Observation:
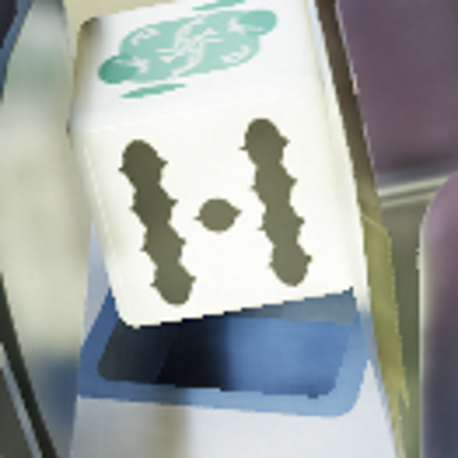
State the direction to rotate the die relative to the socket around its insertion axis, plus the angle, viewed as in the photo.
clockwise, 18.3°

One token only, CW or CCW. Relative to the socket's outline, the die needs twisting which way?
CW

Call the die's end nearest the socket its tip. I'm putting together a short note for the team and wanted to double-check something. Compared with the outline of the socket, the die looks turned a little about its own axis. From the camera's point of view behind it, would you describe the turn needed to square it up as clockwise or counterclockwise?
Clockwise

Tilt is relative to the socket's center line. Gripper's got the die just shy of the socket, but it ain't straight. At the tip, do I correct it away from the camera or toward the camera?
Away

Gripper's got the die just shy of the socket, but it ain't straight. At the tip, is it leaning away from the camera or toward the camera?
Toward

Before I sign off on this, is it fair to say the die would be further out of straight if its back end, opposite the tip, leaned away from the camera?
Yes
